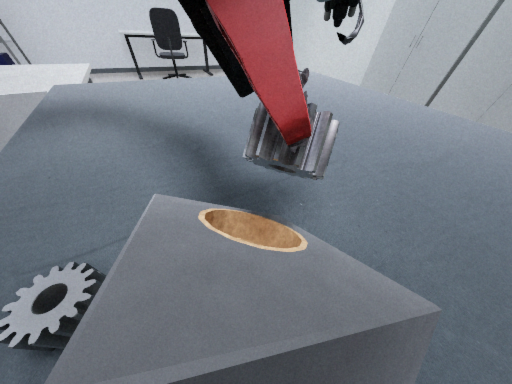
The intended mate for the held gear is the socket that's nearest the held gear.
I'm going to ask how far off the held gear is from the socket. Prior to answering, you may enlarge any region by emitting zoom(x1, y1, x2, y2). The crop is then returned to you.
zoom(190, 120, 380, 310)
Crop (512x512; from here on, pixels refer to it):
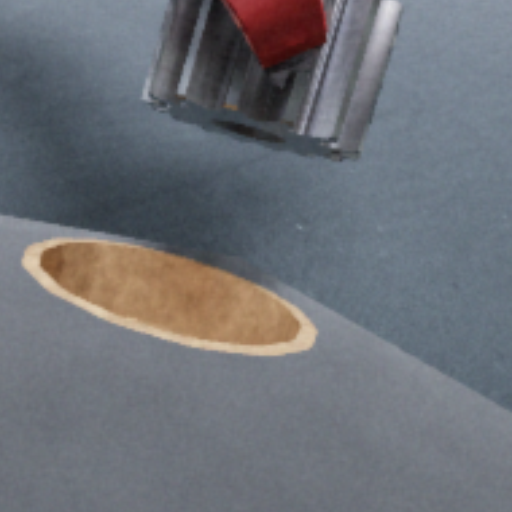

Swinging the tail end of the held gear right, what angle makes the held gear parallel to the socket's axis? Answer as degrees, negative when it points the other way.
-1

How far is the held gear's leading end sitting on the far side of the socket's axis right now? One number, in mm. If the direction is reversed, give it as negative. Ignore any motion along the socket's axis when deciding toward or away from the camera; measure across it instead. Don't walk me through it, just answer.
13.5

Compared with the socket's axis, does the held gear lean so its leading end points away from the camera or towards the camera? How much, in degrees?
towards, 2°

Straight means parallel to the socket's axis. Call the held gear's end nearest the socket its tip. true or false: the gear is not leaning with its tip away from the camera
true
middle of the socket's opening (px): [171, 283]
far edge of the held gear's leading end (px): [241, 141]
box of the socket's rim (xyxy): [39, 242, 300, 345]
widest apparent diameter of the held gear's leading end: 225 px
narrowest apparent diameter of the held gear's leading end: 30 px
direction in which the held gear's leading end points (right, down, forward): [-0.28, 0.96, 0.04]

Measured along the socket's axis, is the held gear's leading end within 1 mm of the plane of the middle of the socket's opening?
no
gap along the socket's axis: 29.2 mm
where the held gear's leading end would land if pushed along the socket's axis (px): [206, 275]
